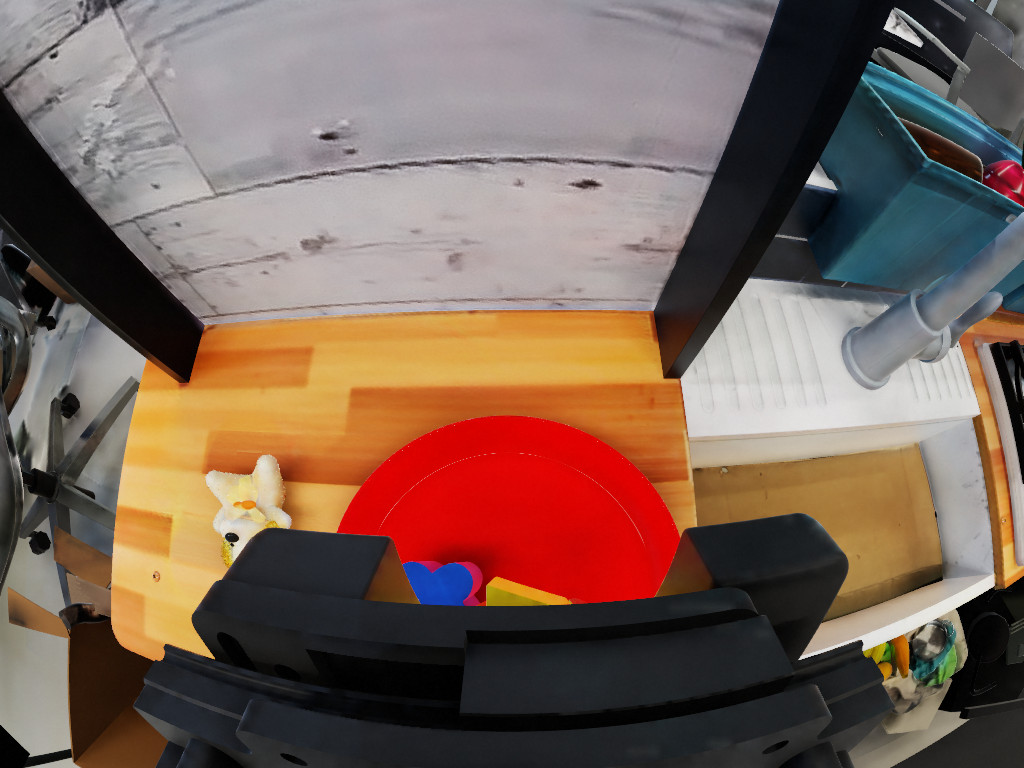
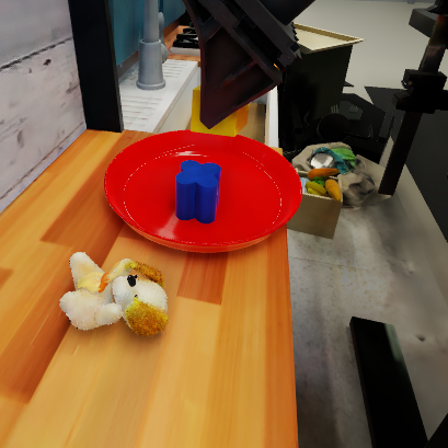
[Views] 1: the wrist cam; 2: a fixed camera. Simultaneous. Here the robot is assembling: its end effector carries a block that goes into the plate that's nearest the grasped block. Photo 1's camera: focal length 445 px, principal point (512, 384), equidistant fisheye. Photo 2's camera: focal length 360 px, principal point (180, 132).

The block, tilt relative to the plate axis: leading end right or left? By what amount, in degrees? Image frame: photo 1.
Right, 1 degree

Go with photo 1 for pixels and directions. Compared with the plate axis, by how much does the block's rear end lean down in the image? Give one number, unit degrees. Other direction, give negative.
1

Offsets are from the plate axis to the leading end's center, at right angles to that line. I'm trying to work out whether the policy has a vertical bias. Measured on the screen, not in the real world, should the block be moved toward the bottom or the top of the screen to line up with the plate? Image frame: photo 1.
Top

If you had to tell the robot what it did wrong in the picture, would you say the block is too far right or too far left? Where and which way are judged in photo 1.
I'd say it's too far right.
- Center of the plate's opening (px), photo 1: (505, 595)
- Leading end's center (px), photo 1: (531, 635)
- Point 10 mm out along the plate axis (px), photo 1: (505, 597)
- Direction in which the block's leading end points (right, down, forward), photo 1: [0.03, 0.36, 0.93]
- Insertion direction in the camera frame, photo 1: [0.01, 0.37, 0.93]
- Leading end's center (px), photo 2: (219, 128)
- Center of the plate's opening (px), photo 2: (201, 173)
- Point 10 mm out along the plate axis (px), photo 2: (202, 164)
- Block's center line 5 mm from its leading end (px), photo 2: (219, 123)
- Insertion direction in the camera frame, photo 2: [-0.01, 0.88, 0.47]
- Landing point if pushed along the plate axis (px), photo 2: (216, 168)
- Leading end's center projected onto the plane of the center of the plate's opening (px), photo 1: (529, 619)
